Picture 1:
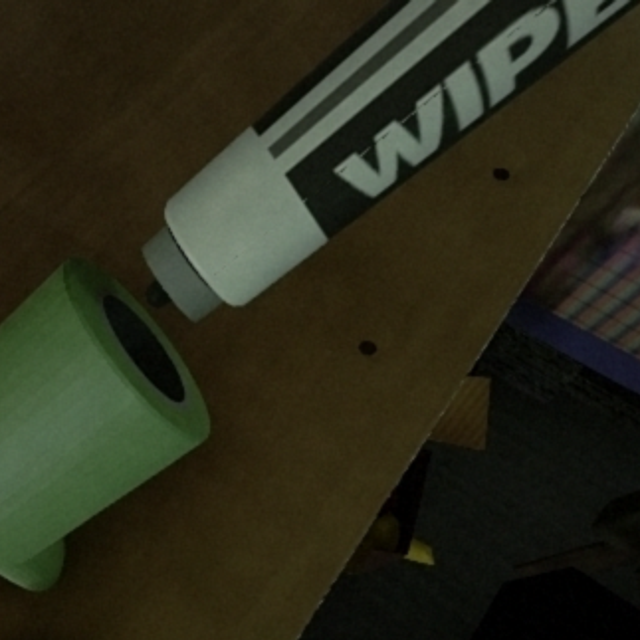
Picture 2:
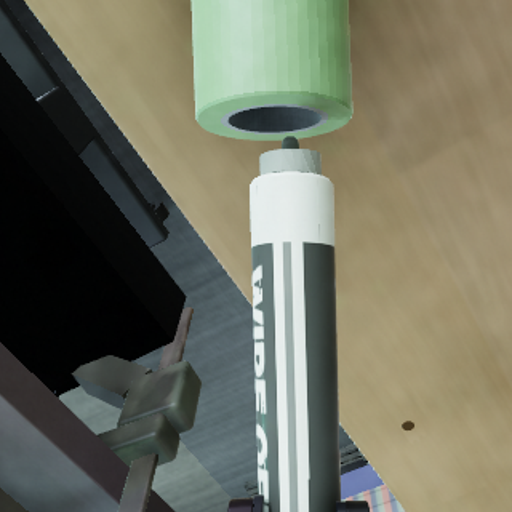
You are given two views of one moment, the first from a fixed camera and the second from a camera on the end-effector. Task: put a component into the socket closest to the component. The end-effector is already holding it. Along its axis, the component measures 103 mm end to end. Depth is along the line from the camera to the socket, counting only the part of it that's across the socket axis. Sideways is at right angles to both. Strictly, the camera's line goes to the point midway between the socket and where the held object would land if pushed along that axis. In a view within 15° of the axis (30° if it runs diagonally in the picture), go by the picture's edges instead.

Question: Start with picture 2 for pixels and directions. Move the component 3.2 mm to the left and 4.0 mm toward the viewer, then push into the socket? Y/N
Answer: No. That move goes the wrong way. Shift the component 3.2 mm to the left and 4.0 mm away from the viewer. Then slide it straight in.
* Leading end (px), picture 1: (147, 303)
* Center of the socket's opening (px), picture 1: (146, 348)
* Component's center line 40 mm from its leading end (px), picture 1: (410, 83)
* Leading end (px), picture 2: (290, 136)
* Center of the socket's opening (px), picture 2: (274, 120)
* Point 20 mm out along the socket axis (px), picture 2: (278, 210)
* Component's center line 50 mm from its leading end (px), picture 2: (295, 371)
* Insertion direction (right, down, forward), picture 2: [-0.04, -1.00, 0.02]
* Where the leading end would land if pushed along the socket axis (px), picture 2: (289, 114)
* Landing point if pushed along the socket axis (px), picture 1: (124, 323)
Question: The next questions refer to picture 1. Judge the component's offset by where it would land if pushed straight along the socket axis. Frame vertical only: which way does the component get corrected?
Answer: Toward the bottom
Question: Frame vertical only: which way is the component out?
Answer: Toward the top
